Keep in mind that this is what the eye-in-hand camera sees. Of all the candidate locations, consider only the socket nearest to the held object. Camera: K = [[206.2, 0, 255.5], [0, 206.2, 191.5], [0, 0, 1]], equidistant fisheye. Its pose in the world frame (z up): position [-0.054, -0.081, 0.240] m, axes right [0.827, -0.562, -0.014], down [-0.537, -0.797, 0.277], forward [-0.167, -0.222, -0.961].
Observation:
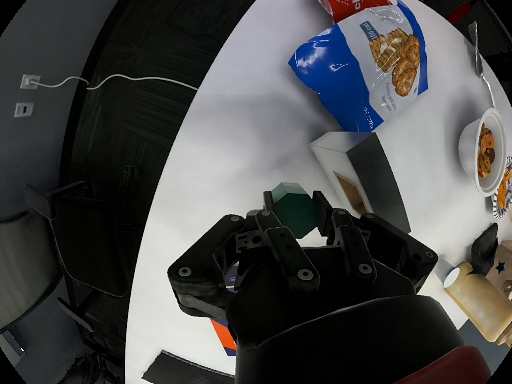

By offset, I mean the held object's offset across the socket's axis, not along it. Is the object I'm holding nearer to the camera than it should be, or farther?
It's nearer than it should be.
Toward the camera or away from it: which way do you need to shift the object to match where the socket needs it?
Away
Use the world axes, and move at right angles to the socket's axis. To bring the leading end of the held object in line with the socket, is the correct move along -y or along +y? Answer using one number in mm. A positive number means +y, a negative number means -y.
-32
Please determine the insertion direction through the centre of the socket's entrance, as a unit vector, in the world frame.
[1.00, 0.00, 0.00]
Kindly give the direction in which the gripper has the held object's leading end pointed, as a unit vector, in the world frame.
[0.99, 0.12, -0.03]
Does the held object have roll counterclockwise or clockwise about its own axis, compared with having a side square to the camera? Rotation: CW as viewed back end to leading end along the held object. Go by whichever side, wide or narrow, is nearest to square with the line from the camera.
Clockwise
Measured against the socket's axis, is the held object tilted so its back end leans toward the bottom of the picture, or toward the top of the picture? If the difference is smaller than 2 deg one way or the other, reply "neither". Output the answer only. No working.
Down
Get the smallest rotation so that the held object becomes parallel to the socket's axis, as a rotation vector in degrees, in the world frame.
[0, -2, -7]
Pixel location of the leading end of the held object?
(308, 194)
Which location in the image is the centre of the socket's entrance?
(354, 198)
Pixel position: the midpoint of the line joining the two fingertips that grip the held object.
(291, 200)
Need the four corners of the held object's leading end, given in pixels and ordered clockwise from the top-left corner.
(296, 181), (307, 192), (321, 210), (308, 196)
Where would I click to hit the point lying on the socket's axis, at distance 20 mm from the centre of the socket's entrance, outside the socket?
(336, 210)
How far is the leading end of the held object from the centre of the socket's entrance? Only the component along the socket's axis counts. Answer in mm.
36 mm
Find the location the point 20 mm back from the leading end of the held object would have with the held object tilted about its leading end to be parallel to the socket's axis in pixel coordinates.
(287, 207)
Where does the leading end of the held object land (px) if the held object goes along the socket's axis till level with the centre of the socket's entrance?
(343, 171)
